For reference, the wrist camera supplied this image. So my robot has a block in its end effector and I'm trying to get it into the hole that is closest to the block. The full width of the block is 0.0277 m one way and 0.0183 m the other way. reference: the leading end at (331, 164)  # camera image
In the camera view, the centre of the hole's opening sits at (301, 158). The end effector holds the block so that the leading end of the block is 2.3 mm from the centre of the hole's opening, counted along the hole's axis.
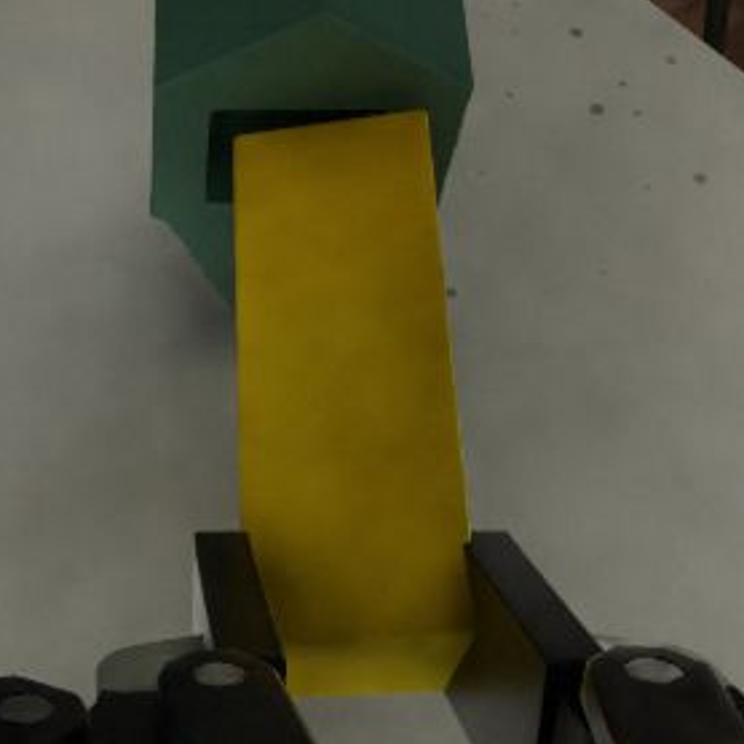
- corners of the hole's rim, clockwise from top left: (210, 109), (409, 109), (386, 203), (204, 202)
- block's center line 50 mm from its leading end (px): (348, 444)
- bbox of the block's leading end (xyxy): [232, 105, 426, 217]
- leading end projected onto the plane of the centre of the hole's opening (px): (330, 153)

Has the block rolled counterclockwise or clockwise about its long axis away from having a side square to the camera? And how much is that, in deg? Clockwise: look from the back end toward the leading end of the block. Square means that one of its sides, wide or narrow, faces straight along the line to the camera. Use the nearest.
counterclockwise, 1°

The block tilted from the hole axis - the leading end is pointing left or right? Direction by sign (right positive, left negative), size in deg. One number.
0

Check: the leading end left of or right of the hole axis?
right

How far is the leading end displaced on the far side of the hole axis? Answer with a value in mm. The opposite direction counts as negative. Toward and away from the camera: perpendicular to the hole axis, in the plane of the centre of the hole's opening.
-0.4

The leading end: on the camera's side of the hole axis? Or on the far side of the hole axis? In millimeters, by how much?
camera's side, 0.4 mm

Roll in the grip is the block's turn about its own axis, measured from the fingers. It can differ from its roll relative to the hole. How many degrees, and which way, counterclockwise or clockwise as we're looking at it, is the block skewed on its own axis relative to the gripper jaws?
11 degrees counterclockwise

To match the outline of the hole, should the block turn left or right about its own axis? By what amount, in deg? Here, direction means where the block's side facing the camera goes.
right, 11°

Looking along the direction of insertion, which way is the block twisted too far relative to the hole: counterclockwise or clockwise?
counterclockwise
